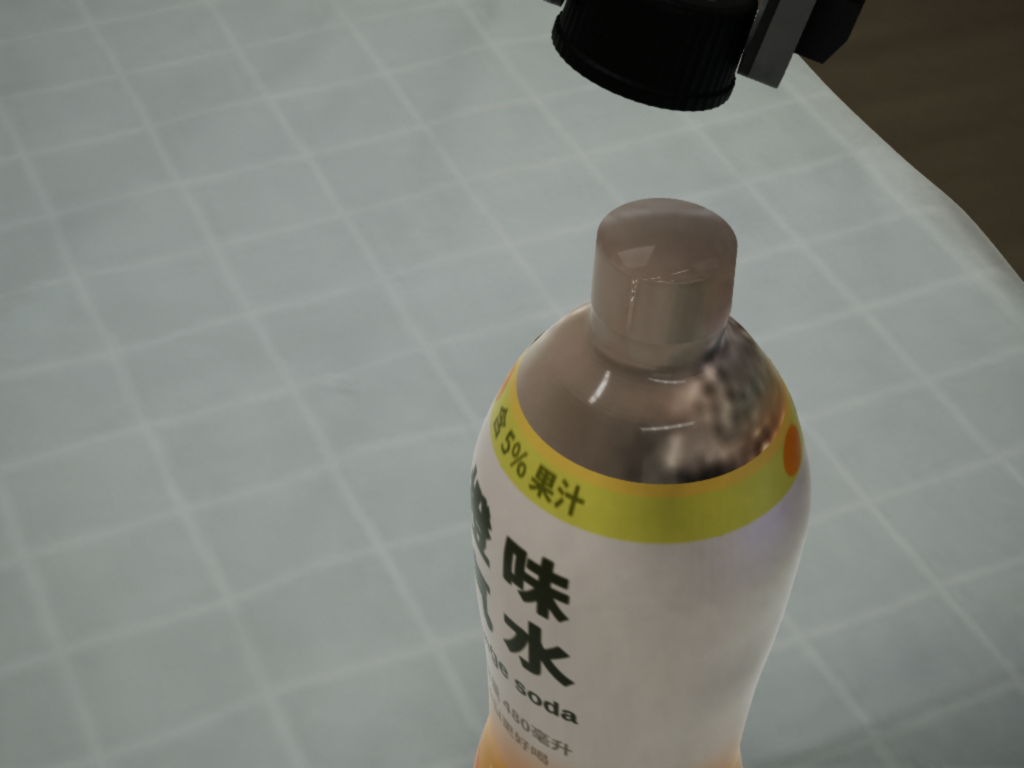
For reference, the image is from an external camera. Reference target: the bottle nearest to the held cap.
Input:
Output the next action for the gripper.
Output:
Swing the held cap's upper end 13° left and 9° closer to the camera, pivoting on its bottom. Move the held cap 8 mm right and 5 mm farther from the camera. Then push it straight on.
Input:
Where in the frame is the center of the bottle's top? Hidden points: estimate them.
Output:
(667, 239)
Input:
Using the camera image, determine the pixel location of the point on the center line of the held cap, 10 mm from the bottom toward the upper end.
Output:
(661, 7)
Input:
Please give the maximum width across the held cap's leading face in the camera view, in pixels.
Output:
190
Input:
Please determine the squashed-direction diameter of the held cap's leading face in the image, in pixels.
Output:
75
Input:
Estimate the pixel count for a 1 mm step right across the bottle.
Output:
5.7
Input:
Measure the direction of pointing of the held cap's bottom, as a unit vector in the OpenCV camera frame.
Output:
[-0.29, 0.79, 0.55]
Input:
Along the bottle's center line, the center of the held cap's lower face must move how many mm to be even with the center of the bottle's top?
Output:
39 mm
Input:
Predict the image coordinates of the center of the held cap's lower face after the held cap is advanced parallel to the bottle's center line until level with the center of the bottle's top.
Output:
(622, 253)
